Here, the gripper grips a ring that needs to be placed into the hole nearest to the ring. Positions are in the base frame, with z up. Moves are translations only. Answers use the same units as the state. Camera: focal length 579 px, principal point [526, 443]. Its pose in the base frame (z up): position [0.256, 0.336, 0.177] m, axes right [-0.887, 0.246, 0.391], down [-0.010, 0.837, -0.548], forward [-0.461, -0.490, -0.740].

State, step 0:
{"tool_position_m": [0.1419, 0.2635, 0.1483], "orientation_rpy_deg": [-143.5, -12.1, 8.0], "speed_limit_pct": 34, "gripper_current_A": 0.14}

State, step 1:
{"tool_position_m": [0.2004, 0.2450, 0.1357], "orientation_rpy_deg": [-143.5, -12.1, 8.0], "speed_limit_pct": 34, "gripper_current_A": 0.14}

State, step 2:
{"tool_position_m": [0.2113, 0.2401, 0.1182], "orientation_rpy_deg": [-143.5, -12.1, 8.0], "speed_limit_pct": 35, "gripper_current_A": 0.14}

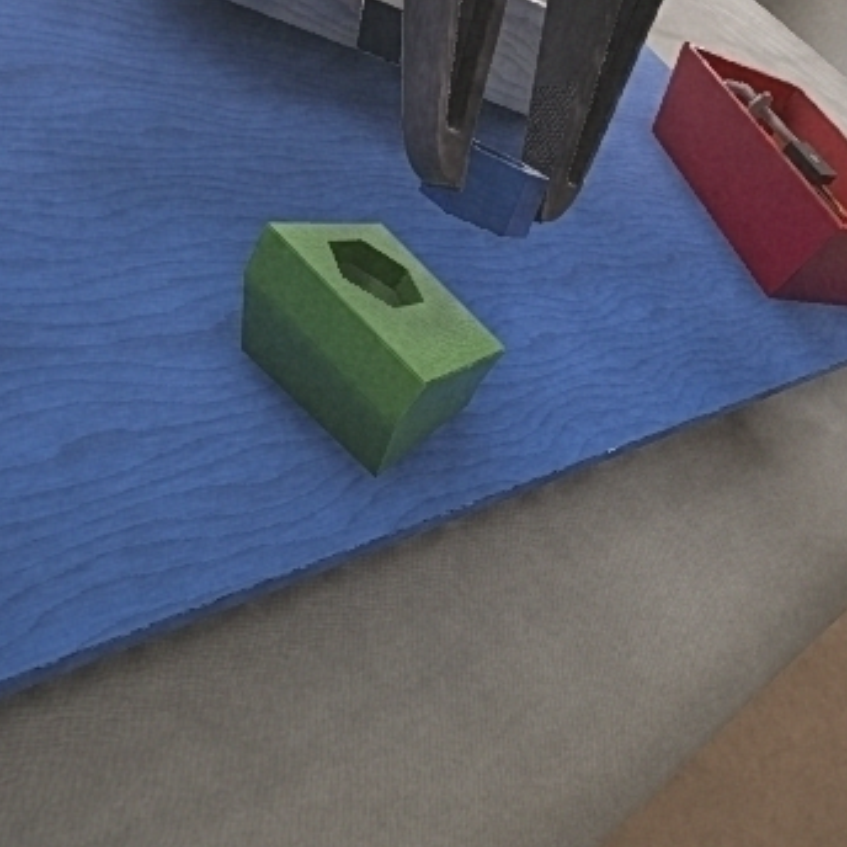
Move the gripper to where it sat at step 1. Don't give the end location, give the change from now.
[-0.0109, 0.0049, 0.0175]
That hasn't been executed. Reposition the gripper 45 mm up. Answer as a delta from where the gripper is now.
[0.0000, 0.0000, 0.0450]
